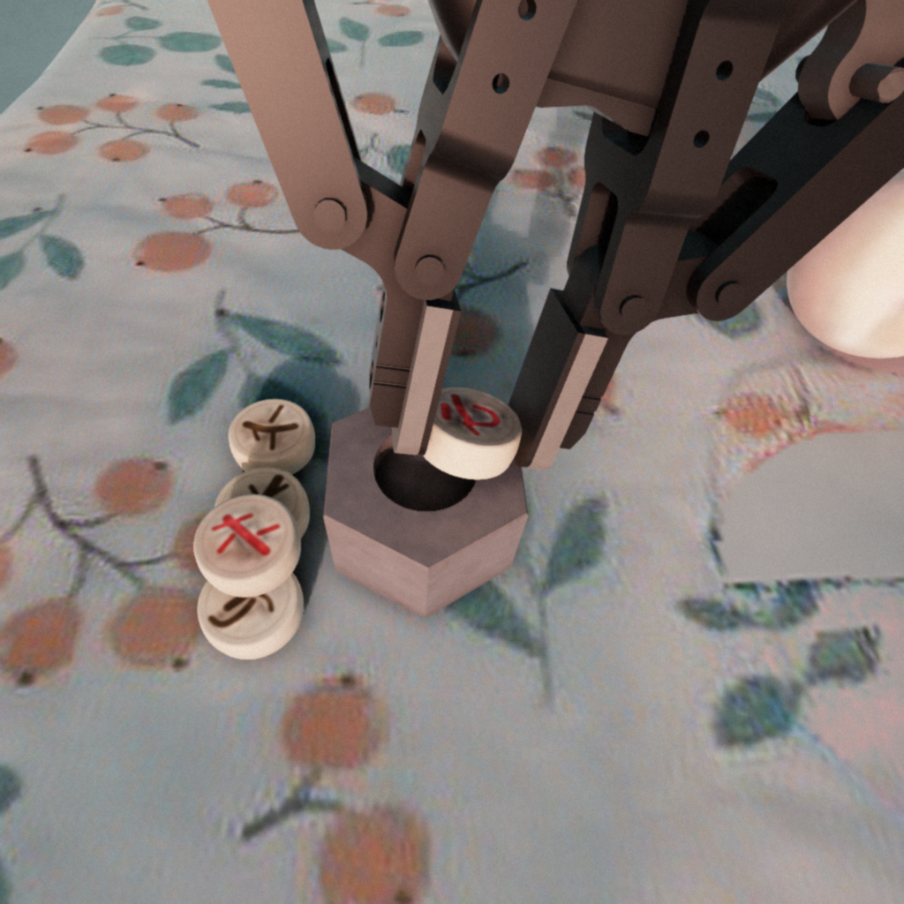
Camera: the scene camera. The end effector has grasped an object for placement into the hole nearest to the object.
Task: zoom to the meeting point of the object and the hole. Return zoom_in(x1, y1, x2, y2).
zoom_in(320, 310, 640, 630)
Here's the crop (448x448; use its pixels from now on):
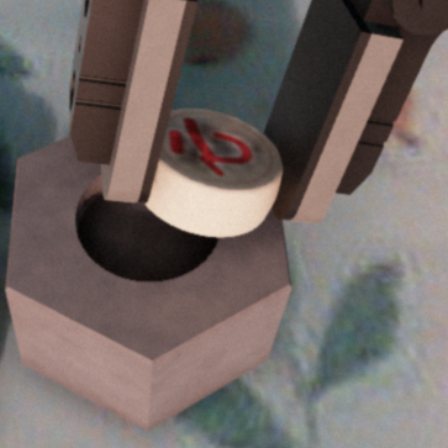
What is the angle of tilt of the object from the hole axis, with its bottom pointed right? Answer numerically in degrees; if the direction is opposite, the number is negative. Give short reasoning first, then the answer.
Bottom at (200, 192)
10 mm back along its center line: (215, 147)
If it were straight, that would be at (205, 157)
The difference has a component of 9.6 px right
At about 5.94 px/mm, that's 9.6 / 5.94 = 1.6 mm
Its back end leans asin(1.6 / 10) = 9° that way, so its bottom points left
Answer: -9
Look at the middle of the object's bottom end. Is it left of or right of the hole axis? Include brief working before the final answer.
Bottom at (200, 192), hole at (148, 218)
Gap along the axis ≈ 5.0 mm
Pushed straight in, it lands at (198, 209)
Its miss has a component of 48.8 px right
Scale that way ≈ 5.54 px/mm
Offset = 48.8 / 5.54 = 8.8 mm
Answer: right
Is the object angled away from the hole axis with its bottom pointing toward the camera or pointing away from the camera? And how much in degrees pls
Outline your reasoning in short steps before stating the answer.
Bottom at (200, 192)
10 mm back along its center line: (215, 147)
If it were straight, that would be at (205, 157)
The difference has a component of 13.1 px away from the camera
At about 4.61 px/mm, that's 13.1 / 4.61 = 2.8 mm
Its back end leans asin(2.8 / 10) = 16° that way, so its bottom points toward the camera
Answer: 16 deg toward
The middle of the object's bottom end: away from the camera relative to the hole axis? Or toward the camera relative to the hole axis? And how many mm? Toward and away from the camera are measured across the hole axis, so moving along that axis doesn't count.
3.0 mm away
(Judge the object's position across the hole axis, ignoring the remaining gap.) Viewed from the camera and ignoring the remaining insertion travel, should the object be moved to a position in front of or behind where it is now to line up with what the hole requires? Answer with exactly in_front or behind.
in_front
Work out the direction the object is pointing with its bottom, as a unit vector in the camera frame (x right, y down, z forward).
[-0.24, 0.77, 0.60]
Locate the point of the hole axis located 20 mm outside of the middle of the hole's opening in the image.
(152, 147)
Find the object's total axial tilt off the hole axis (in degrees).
19
